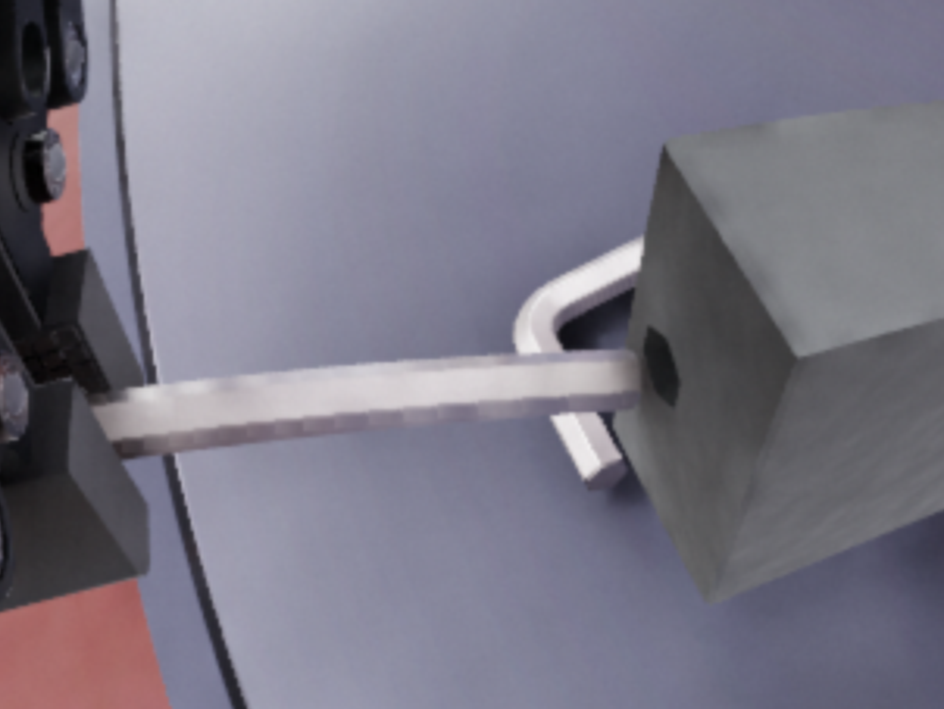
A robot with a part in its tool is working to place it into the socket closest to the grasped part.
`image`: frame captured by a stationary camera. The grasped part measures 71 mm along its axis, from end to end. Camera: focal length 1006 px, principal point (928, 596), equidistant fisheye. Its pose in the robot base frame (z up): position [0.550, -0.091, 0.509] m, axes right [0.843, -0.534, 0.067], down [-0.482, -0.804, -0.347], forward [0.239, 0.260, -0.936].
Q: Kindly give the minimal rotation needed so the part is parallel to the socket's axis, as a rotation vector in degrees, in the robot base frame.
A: [3, -9, 10]
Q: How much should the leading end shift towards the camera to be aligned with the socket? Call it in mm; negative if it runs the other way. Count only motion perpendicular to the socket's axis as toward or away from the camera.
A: +5.1
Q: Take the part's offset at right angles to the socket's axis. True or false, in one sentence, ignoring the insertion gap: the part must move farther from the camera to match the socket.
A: False, it must not move farther from the camera.
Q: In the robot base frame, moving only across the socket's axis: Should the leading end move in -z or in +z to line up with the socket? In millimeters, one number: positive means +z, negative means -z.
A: +4.1
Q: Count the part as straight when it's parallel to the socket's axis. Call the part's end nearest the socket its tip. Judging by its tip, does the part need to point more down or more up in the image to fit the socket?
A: up
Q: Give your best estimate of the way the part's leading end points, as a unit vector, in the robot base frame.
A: [0.88, -0.17, -0.44]
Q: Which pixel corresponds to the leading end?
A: (634, 379)
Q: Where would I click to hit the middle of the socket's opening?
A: (661, 366)
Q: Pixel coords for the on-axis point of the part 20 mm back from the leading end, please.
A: (406, 394)
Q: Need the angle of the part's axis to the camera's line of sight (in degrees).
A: 70
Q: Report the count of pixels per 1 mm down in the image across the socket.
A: 12.0
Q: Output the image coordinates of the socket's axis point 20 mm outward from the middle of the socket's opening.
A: (430, 442)
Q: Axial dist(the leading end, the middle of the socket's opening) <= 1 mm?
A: Yes
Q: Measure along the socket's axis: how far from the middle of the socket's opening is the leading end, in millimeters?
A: 0.8 mm
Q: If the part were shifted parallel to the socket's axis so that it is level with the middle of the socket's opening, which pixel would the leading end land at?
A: (642, 376)
